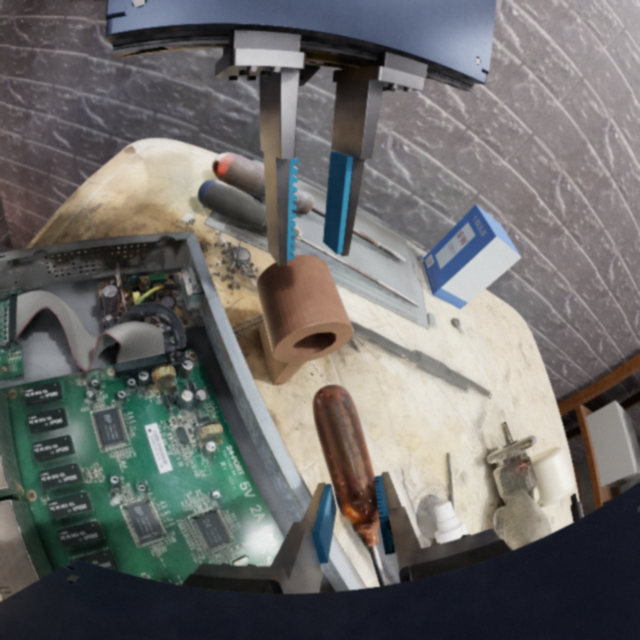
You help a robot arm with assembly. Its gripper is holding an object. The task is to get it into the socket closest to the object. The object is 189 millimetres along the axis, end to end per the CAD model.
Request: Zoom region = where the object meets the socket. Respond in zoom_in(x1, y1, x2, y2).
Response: zoom_in(180, 290, 420, 530)
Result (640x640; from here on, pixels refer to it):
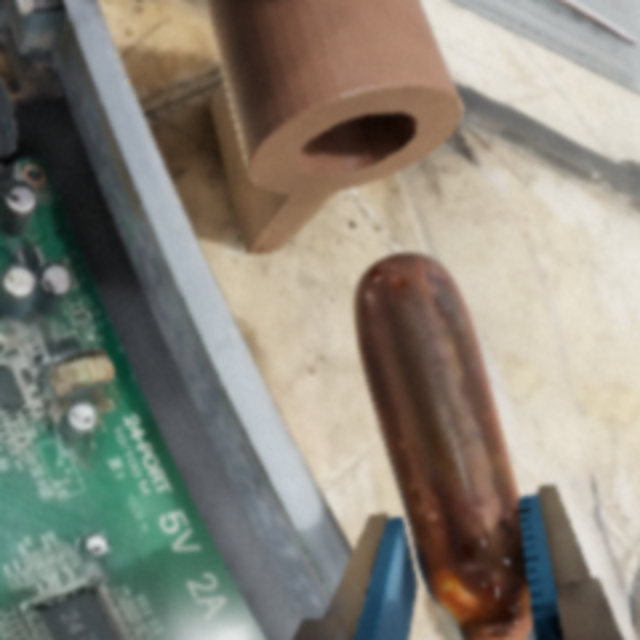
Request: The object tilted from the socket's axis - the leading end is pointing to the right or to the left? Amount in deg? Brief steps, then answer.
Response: Leading end at [394, 263]
50 mm back along its center line: [454, 480]
If it were straight, that would be at [467, 481]
The difference has a component of 11.6 px to the left
At about 5.06 px/mm, that's 11.6 / 5.06 = 2.3 mm
Its rear end leans asin(2.3 / 50) = 3° that way, so its leading end points to the right
Answer: 3° right
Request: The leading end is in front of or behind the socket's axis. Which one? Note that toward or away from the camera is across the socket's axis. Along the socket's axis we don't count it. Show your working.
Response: Leading end at [394, 263], socket at [357, 145]
Gap along the axis ≈ 27.2 mm
Pushed straight in, it lands at [358, 154]
Its miss has a component of 9.0 px away from the viewer
Scale that way ≈ 1.74 px/mm
Offset = 9.0 / 1.74 = 5.2 mm
Answer: behind
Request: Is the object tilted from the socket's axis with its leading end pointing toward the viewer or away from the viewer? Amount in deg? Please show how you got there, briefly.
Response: If it were straight, the object would be seen about 75° from end-on
It's seen about 63° from end-on
Its rear end leans 75 - 63 = 12° toward the viewer, so its leading end points away from the viewer
Answer: 12° away
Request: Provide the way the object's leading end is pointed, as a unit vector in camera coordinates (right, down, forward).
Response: [-0.22, -0.74, 0.64]
